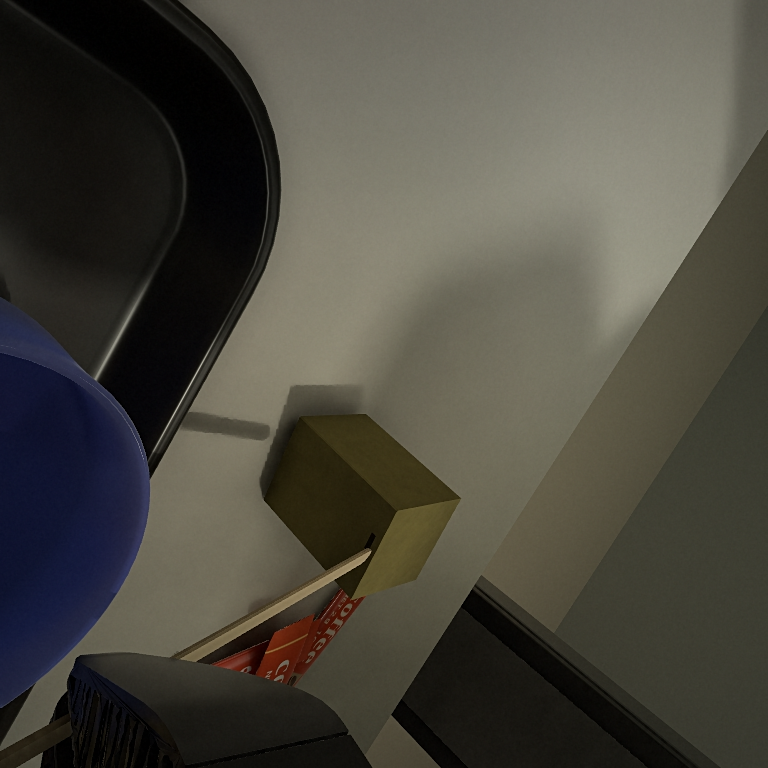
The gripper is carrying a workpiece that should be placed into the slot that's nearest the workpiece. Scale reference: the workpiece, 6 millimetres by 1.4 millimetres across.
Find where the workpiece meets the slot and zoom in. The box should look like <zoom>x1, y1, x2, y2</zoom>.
<zoom>290, 490, 400, 600</zoom>
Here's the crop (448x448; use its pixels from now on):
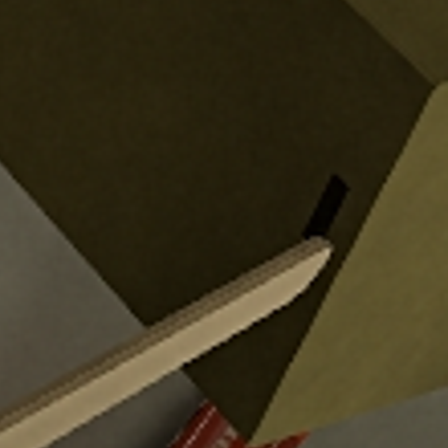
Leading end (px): (316, 260)
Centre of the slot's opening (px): (325, 211)
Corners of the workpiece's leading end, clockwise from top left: (326, 231), (339, 242), (305, 290), (293, 278)
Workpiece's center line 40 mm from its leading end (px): (65, 404)
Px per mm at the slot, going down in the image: 12.7
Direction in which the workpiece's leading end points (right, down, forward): [0.40, -0.02, 0.92]
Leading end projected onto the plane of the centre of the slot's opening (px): (334, 256)

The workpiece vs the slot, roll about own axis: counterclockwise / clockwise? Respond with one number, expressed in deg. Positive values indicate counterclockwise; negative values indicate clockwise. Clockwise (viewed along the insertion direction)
-4

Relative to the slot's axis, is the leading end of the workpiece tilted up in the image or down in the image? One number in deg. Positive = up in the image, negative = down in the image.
7

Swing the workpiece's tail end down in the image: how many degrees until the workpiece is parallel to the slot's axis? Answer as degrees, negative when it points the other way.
-7

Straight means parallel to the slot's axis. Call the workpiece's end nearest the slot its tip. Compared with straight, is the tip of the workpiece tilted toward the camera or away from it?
The tip is tilted 16° away from the camera.

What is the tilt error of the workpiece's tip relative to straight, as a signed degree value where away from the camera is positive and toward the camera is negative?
+16°

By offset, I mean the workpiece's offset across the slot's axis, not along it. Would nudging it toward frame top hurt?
No
